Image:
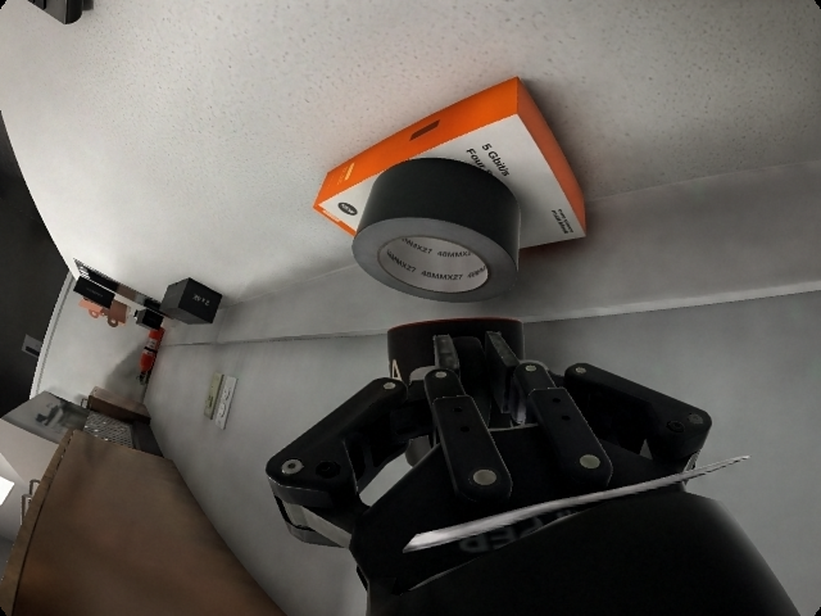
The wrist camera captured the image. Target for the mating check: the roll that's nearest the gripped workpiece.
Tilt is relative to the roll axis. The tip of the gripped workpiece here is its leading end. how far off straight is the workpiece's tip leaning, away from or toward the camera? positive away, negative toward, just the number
-11°
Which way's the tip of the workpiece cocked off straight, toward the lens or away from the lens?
Toward
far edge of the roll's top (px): (430, 300)
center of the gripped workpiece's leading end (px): (454, 327)
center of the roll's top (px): (433, 268)
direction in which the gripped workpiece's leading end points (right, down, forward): [-0.04, -0.98, 0.18]
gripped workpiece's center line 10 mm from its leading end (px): (455, 343)
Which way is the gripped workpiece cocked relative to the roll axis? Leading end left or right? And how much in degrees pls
left, 14°
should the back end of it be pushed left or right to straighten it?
left
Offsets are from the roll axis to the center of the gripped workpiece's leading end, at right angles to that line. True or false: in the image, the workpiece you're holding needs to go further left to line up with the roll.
True
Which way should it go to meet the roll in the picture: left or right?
Left
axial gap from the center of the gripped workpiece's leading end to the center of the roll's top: 41 mm
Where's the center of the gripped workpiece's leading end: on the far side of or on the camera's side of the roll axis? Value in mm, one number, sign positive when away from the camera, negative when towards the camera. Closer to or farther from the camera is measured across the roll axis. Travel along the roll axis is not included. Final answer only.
-1
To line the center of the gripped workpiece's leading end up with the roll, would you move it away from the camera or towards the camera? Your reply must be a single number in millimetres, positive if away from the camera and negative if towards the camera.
1
